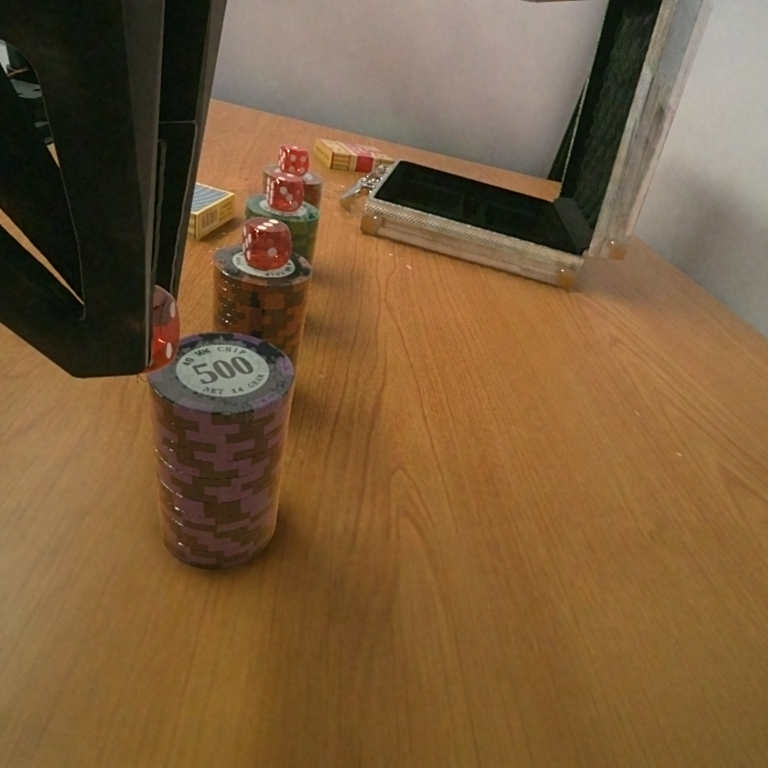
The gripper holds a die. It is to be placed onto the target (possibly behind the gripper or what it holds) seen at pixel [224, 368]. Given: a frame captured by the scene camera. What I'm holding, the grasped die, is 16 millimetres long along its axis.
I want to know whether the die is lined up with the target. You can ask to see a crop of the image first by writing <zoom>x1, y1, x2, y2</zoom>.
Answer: <zoom>0, 220, 450, 670</zoom>
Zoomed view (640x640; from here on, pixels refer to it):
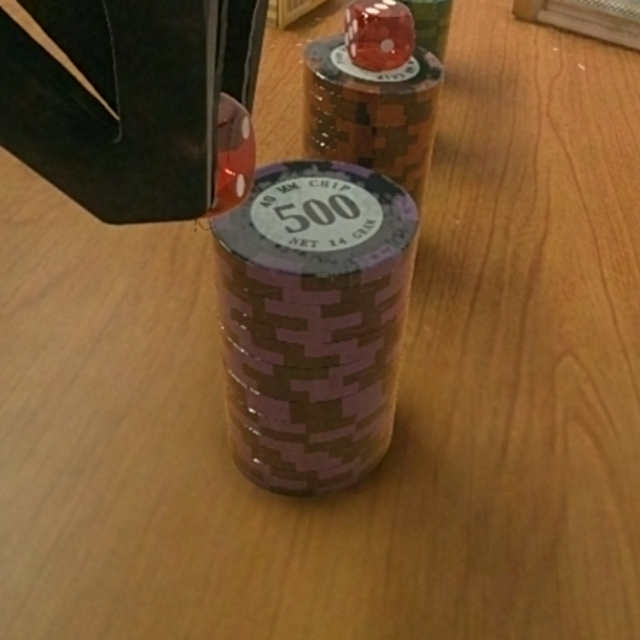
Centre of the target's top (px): [318, 211]
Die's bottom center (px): [200, 193]
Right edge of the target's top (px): [418, 210]
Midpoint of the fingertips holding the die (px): [185, 176]
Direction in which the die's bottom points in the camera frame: [-0.12, 0.79, 0.60]
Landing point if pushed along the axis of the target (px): [205, 247]
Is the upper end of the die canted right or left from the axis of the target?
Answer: Left
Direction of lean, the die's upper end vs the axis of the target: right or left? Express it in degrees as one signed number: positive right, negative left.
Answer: -6
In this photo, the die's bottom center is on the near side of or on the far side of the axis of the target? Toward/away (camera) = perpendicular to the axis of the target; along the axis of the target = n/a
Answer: Near side
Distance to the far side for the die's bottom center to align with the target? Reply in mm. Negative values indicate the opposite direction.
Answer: 10.4
